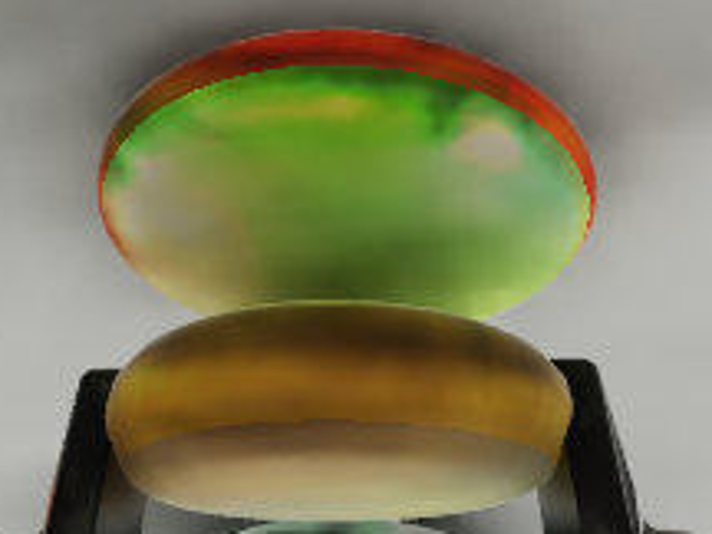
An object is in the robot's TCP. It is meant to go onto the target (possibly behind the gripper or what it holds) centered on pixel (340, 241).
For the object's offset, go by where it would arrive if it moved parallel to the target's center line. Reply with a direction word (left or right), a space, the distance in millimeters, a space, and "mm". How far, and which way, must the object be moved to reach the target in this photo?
left 1 mm
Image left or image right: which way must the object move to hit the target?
Image left
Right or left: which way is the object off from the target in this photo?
It's off to the right.
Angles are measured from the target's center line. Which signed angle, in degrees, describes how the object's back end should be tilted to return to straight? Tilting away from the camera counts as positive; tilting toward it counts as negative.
-8.4°
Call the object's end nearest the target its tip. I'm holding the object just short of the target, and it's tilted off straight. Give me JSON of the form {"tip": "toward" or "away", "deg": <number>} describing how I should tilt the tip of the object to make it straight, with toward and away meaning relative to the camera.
{"tip": "away", "deg": 8.4}
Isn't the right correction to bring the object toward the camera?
Yes
